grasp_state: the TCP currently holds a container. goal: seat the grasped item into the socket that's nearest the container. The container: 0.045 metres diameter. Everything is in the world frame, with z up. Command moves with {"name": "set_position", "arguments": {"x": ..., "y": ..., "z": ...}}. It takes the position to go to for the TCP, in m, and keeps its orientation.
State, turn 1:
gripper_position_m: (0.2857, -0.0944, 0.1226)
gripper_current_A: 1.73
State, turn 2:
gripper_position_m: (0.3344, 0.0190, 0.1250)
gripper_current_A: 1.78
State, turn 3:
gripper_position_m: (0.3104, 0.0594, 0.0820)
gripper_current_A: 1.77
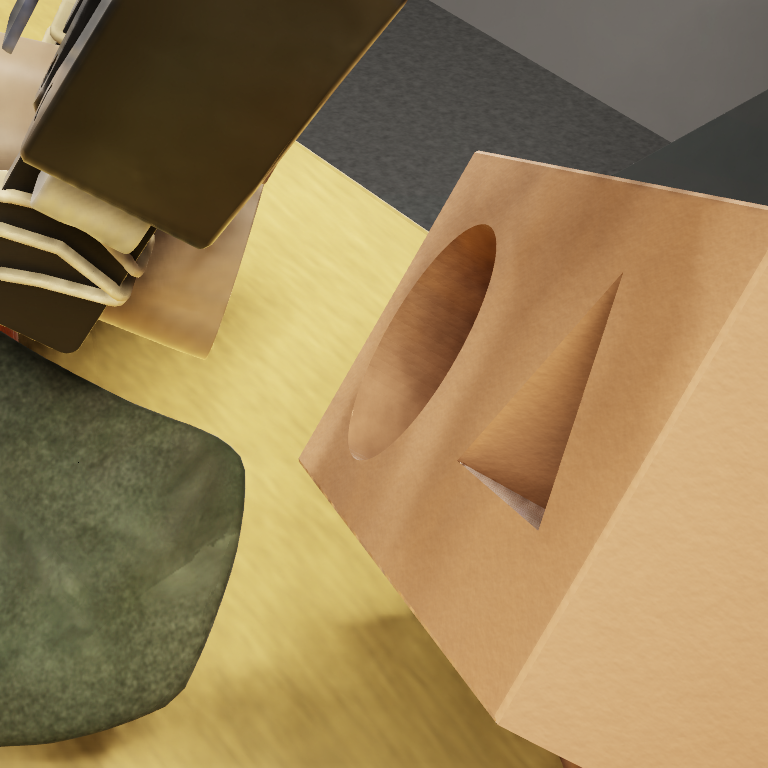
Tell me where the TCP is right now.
(0.3104, 0.0594, 0.0820)

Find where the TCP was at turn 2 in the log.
(0.3344, 0.0190, 0.1250)
